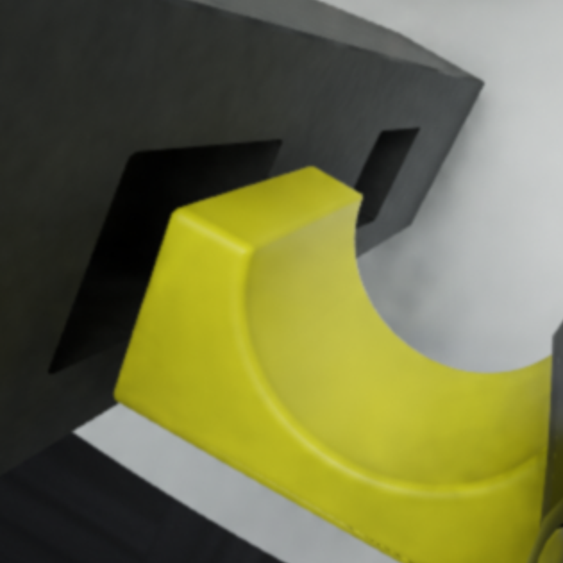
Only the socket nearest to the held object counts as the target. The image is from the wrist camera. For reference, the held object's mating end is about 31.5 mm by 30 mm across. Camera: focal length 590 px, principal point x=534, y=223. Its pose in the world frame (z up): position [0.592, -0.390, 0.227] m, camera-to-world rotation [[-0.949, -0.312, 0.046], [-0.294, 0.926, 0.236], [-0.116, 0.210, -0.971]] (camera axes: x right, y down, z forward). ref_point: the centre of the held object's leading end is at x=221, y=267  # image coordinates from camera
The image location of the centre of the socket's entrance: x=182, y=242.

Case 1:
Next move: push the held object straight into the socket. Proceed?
Not yet. Twist the held object 5 degrees clockwise, as seen from its back end. Then slide it straight in.
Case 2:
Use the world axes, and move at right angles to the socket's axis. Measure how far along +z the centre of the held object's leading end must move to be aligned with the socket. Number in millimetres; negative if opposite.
0.2
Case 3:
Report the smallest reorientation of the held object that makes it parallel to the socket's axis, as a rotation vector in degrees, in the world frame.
[0, -1, -1]
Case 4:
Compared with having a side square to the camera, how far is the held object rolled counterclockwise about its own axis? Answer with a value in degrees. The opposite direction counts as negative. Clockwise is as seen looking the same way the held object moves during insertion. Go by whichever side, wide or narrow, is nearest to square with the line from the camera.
35
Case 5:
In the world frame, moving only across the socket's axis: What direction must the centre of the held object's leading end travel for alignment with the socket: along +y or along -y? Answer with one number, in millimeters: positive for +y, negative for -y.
-0.5
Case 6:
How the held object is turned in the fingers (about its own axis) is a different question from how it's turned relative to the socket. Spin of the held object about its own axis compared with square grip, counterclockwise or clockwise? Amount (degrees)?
clockwise, 1 degree
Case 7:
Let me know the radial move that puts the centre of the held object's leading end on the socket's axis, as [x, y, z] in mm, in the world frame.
[-0.1, -0.5, 0.2]
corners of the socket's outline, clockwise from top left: x=131, y=151, x=287, y=138, x=214, y=298, x=39, y=383
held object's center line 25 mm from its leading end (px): x=373, y=354
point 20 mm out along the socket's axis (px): x=305, y=312
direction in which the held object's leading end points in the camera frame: [-0.87, -0.49, 0.01]
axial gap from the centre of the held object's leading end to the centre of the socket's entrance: 6.4 mm
